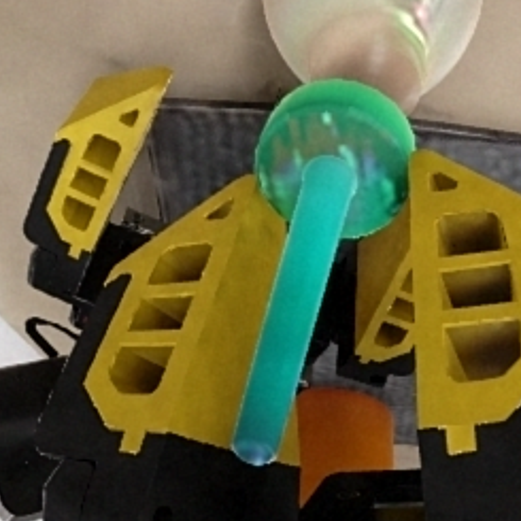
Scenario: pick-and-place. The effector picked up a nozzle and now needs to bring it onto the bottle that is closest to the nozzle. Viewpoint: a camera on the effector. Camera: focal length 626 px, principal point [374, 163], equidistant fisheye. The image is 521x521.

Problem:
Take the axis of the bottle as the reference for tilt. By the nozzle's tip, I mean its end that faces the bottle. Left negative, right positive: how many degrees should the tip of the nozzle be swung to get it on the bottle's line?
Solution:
-6.0°
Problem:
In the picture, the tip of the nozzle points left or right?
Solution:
right
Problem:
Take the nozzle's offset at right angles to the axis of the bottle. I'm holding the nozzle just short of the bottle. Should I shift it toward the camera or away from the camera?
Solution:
I should shift it toward the camera.
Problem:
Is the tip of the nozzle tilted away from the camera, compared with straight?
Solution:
Yes
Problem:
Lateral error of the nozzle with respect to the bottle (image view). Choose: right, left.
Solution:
Left
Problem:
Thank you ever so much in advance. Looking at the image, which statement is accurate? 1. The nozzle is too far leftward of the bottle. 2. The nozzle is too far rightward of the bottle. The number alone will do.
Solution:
1
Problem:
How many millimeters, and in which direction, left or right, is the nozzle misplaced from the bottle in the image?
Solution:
4.6 mm, left
